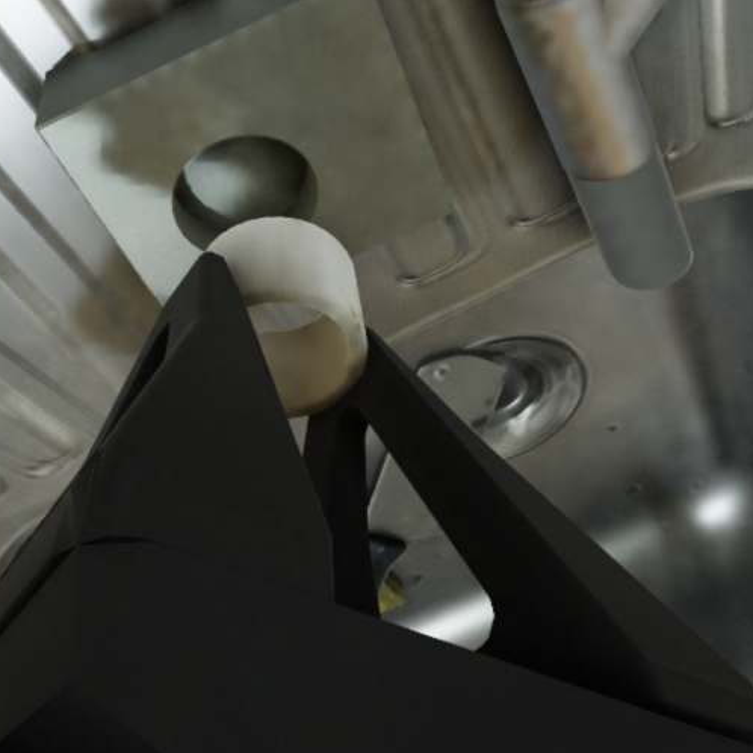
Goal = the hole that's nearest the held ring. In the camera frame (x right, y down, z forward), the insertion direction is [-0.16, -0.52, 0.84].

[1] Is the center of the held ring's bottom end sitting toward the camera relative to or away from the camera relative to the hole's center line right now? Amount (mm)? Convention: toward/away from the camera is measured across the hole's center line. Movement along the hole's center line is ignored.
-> Away, 0.5 mm
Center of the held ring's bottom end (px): (274, 280)
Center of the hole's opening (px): (245, 200)
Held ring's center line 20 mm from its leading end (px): (278, 358)
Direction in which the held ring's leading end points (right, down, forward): [-0.03, -0.54, 0.84]
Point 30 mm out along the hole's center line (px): (266, 288)
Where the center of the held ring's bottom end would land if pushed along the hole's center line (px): (254, 200)
